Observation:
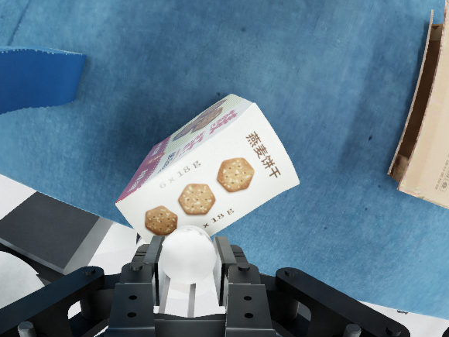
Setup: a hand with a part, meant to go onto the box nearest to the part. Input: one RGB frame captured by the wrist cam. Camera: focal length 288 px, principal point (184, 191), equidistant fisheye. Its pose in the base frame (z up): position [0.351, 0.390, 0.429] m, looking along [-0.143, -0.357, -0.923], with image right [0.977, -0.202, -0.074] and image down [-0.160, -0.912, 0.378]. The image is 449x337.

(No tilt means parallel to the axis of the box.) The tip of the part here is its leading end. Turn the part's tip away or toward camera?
toward
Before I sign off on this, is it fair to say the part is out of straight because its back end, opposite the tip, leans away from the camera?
No
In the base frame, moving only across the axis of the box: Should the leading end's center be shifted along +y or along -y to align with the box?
+y
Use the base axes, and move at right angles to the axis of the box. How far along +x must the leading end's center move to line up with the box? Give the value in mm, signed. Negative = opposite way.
2.0
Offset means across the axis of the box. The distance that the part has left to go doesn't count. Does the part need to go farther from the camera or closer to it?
Closer to the camera, by 20.4 mm.
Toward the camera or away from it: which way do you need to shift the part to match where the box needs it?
Toward
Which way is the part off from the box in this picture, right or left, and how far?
Right, 4.4 mm
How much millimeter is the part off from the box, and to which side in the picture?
4.4 mm to the right
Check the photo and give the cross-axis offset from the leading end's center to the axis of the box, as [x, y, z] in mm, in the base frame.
[2.0, 20.8, 0.0]
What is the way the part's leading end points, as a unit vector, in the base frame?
[-0.08, -0.32, -0.94]
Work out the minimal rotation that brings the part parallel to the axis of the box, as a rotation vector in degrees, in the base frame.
[19, -5, 0]
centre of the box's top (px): (186, 207)
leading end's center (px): (189, 247)
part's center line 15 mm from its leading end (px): (188, 254)
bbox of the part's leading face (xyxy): [166, 224, 212, 269]
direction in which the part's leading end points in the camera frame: [0.06, -0.05, 1.00]
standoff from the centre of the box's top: 8.5 mm
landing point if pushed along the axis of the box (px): (190, 239)
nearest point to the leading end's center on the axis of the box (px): (185, 214)
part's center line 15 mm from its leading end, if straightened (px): (187, 263)
